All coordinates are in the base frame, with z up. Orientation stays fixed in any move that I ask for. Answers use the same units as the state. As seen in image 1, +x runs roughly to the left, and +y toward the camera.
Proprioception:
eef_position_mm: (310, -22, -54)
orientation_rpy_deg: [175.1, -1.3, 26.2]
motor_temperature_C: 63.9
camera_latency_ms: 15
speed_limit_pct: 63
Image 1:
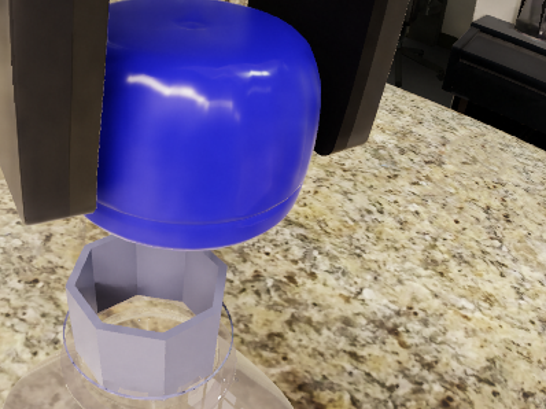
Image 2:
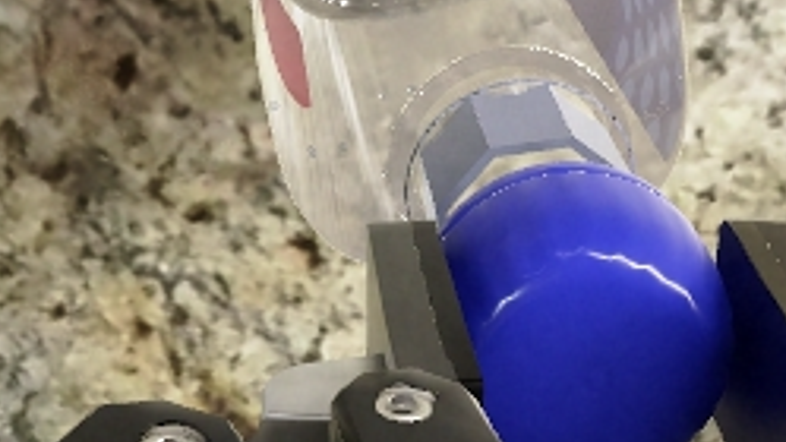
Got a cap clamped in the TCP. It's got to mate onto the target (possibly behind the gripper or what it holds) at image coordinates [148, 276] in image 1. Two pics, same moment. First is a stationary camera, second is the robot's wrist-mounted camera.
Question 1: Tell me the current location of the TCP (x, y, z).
(310, -22, -54)

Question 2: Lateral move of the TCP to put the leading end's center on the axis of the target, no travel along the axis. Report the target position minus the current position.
(4, -3, 0)

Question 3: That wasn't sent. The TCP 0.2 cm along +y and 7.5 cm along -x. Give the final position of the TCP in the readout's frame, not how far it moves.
(235, -20, -54)
